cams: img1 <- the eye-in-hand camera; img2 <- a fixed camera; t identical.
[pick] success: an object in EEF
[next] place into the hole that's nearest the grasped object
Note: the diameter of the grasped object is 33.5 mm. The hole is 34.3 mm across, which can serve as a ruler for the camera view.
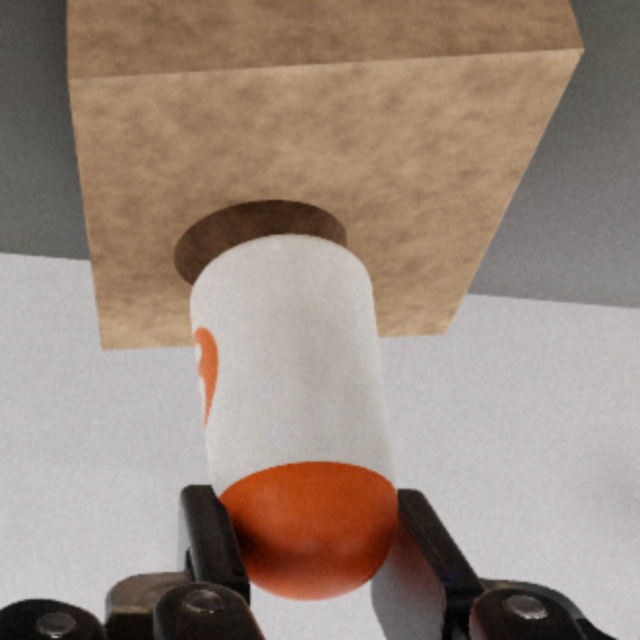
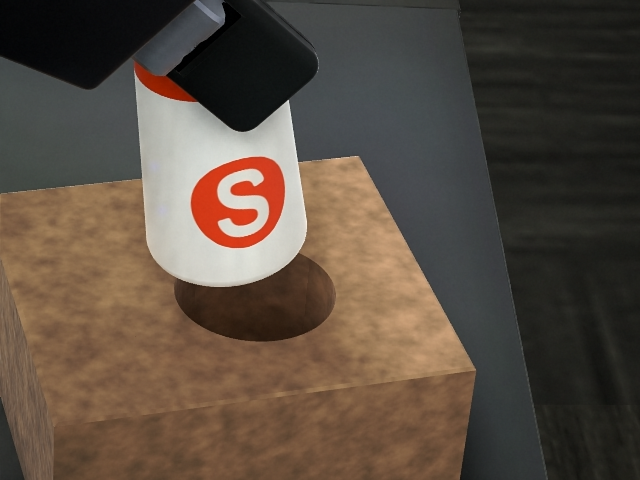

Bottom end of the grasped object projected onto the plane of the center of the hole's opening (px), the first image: (271, 234)
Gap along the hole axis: 12.7 mm
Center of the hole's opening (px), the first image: (259, 252)
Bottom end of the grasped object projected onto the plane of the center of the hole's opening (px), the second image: (224, 289)
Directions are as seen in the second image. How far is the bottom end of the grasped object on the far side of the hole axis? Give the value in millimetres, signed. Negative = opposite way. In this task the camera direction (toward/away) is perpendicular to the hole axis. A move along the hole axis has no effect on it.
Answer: -0.1
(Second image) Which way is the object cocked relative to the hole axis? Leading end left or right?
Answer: Right
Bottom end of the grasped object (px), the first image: (278, 289)
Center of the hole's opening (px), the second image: (255, 290)
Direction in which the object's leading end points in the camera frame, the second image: [0.06, 0.77, 0.64]
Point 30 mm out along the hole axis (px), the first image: (274, 386)
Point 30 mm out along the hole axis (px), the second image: (264, 174)
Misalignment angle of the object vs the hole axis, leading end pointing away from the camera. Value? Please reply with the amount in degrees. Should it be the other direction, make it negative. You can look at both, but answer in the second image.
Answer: +4
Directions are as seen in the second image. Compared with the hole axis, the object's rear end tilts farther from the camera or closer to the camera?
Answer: Closer
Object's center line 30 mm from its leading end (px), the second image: (215, 125)
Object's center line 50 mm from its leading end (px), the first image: (307, 527)
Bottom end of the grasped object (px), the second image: (227, 240)
